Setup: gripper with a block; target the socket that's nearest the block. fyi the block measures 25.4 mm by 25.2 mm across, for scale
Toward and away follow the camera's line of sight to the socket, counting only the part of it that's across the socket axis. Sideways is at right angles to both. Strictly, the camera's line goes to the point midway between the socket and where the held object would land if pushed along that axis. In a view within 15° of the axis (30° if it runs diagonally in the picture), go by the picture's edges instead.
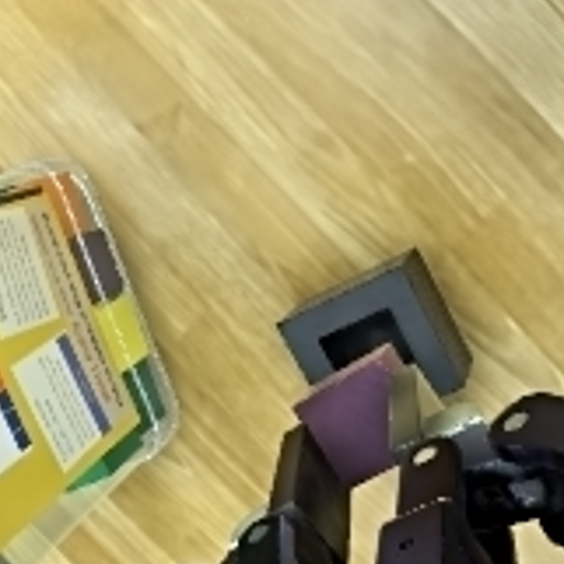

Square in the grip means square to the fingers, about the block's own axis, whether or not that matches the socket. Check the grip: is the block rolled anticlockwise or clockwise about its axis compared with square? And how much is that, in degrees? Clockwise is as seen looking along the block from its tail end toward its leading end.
0°
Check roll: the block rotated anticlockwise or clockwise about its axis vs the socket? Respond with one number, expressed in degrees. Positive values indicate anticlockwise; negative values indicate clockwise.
4
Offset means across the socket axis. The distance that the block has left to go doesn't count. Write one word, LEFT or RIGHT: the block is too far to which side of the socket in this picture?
RIGHT
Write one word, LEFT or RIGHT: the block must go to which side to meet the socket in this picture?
LEFT
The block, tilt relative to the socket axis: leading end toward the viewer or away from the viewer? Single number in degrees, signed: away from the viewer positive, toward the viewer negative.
12
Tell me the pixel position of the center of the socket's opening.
(371, 359)
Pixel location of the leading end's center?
(374, 403)
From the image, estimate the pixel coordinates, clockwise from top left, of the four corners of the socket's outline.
(317, 339), (388, 306), (426, 378), (355, 408)
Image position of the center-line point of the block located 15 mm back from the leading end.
(366, 416)
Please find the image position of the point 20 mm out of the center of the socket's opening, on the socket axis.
(356, 382)
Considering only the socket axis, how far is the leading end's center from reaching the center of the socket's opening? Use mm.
Unclear from this far: roughly 12 to 37 mm. A closer look would help.
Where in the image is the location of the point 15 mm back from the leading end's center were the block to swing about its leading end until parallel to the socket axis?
(361, 426)
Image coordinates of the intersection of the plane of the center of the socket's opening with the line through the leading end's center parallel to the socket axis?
(396, 361)
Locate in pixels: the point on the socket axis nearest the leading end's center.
(345, 400)
